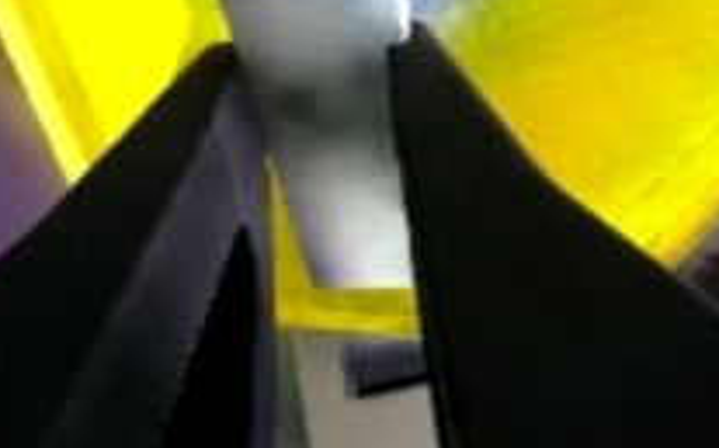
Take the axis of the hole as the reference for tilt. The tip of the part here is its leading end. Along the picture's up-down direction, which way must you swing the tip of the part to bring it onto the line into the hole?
Upward
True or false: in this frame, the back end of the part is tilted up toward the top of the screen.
True
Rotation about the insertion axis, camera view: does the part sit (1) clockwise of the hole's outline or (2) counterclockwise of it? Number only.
1
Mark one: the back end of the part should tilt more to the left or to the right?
right
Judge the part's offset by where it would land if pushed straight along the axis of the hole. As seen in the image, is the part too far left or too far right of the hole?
Too far left
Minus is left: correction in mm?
2 mm
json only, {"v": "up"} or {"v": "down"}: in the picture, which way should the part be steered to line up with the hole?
{"v": "down"}
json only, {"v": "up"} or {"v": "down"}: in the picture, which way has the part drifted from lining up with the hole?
{"v": "up"}
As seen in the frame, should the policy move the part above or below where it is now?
Below
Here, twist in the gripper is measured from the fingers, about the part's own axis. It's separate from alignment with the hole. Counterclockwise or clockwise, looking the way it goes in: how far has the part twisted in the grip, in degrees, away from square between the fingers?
clockwise, 6 degrees
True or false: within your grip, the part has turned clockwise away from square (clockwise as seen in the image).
True
